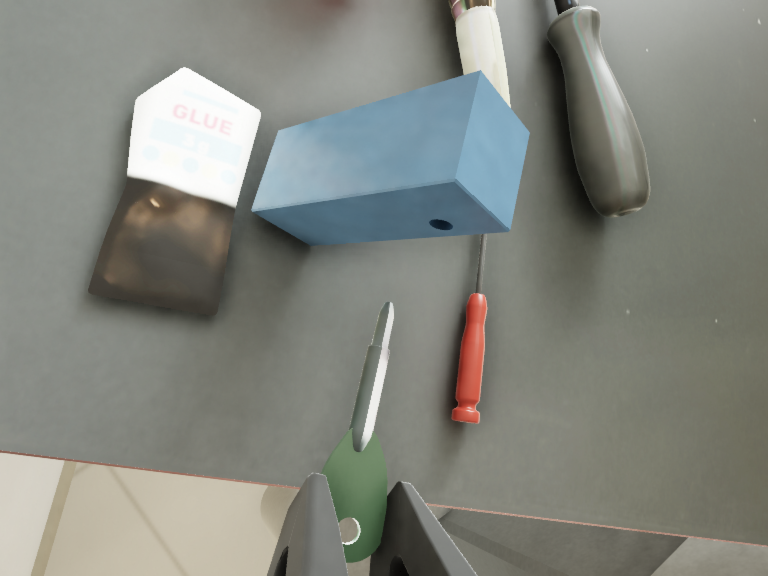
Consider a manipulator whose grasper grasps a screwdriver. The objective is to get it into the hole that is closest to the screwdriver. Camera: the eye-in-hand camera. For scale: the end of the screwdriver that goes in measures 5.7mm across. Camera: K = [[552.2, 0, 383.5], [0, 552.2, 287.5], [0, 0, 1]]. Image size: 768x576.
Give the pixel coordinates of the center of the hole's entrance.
(441, 224)

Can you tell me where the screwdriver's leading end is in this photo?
(389, 302)

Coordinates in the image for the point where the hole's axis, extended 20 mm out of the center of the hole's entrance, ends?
(424, 295)

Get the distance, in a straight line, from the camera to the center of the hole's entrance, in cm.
14.8 cm

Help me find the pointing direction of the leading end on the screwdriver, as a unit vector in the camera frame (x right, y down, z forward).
[0.21, -0.91, 0.36]

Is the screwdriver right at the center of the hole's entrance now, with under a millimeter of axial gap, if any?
no

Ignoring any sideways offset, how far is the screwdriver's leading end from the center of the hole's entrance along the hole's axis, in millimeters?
24 mm

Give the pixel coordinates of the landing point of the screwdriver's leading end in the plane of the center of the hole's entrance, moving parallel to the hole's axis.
(410, 220)

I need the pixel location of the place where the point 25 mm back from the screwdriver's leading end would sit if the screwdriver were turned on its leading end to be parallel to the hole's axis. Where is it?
(364, 397)

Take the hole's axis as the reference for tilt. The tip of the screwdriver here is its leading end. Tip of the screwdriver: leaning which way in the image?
Left

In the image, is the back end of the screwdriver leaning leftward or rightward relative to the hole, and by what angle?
Rightward, 2°

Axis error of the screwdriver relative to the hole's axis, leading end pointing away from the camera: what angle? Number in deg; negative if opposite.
5

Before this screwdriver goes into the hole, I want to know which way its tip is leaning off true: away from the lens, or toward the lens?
Away from the lens

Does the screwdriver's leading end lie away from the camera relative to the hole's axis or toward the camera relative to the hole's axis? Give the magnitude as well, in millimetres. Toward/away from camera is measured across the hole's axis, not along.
away, 2 mm

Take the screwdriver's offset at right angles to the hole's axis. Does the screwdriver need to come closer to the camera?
Yes.

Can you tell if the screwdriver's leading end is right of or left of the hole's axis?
left

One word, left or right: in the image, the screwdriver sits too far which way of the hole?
left

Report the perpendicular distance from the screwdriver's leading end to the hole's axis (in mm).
9 mm
